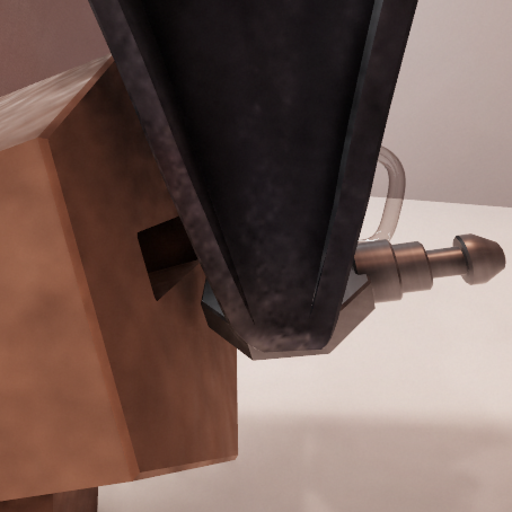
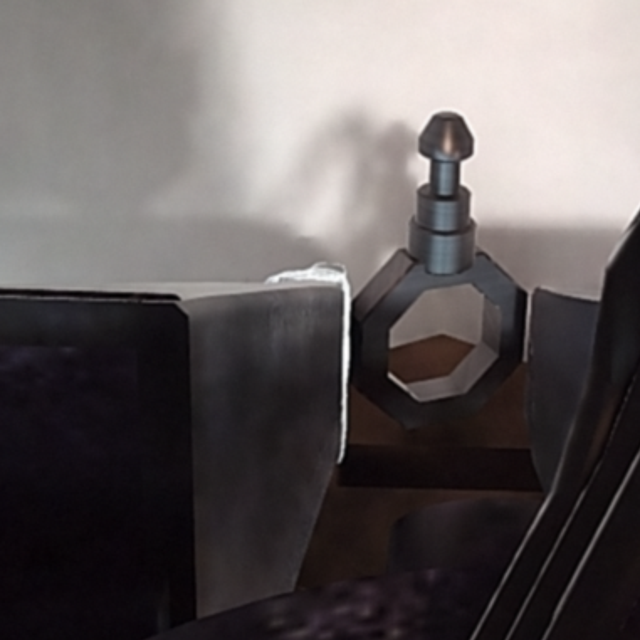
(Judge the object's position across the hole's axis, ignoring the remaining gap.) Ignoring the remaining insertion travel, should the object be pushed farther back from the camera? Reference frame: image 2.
No.
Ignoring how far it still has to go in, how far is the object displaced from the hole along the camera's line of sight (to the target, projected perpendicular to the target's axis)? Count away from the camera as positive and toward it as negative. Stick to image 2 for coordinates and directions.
+7.2 mm
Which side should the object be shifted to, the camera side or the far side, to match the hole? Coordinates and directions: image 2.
The camera side, 7.2 mm.
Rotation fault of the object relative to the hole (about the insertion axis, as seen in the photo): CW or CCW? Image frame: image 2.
CCW
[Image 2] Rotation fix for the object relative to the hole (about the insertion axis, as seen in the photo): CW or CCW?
CW
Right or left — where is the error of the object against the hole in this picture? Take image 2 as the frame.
Left
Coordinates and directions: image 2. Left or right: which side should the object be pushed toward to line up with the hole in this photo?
right
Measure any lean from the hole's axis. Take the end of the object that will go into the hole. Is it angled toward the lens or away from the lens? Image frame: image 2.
Toward the lens
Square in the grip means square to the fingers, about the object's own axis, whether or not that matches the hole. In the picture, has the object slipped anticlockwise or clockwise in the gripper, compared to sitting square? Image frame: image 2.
anticlockwise
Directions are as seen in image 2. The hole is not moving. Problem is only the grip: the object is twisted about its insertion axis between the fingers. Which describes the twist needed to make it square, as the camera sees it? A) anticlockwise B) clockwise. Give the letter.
B
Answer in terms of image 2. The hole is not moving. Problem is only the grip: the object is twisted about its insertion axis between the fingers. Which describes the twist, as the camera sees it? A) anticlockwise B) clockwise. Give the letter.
A
